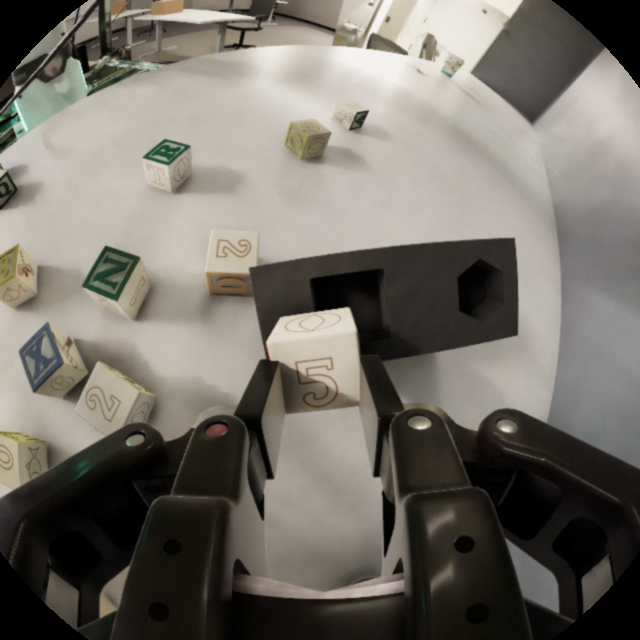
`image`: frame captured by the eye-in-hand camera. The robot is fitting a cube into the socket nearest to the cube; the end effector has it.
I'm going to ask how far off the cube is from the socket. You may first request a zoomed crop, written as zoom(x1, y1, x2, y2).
zoom(220, 180, 450, 410)
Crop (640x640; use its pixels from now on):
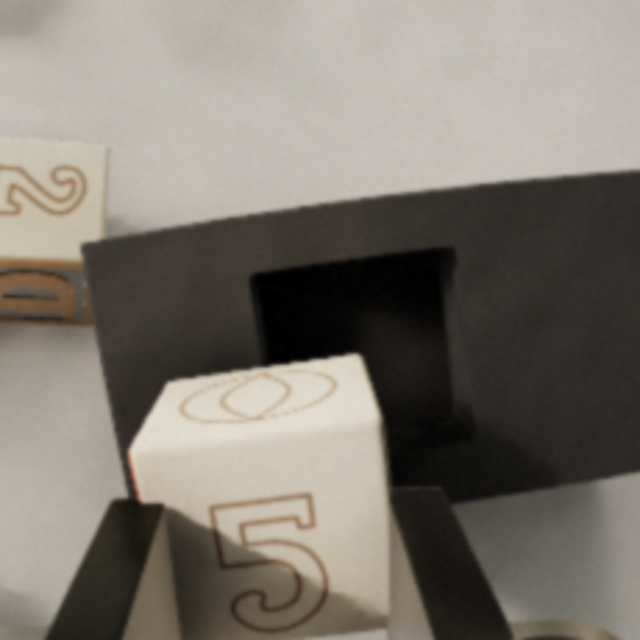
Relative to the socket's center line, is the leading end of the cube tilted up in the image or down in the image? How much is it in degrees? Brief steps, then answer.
Leading end at x=278, y=456
30 mm back along its center line: x=271, y=546
If it were straight, that would be at x=272, y=529
The difference has a component of 17.6 px down in the image
At about 7.51 px/mm, that's 17.6 / 7.51 = 2.3 mm
Its rear end leans asin(2.3 / 30) = 4° that way, so its leading end points up in the image
Answer: up, 4°
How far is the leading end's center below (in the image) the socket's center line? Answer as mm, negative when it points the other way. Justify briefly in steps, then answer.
Leading end at x=278, y=456, socket at x=366, y=359
Gap along the axis ≈ 3.2 mm
Pushed straight in, it lands at x=278, y=450
Its miss has a component of 91.4 px down in the image
Scale that way ≈ 6.07 px/mm
Offset = 91.4 / 6.07 = 15.1 mm
Answer: 15.1
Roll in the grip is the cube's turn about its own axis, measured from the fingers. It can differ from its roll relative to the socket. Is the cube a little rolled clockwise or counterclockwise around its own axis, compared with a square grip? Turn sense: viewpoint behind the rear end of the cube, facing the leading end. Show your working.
Across its leading end, its midline runs from x=184, y=468 to x=374, y=442
Square in the fingers, that would run from x=182, y=459 to x=375, y=452
So it's rolled about 6° counterclockwise
Answer: counterclockwise
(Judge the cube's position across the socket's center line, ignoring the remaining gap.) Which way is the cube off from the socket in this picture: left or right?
left
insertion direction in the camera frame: [0.02, -0.21, 0.98]
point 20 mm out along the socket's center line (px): x=380, y=385
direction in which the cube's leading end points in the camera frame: [0.03, -0.29, 0.96]
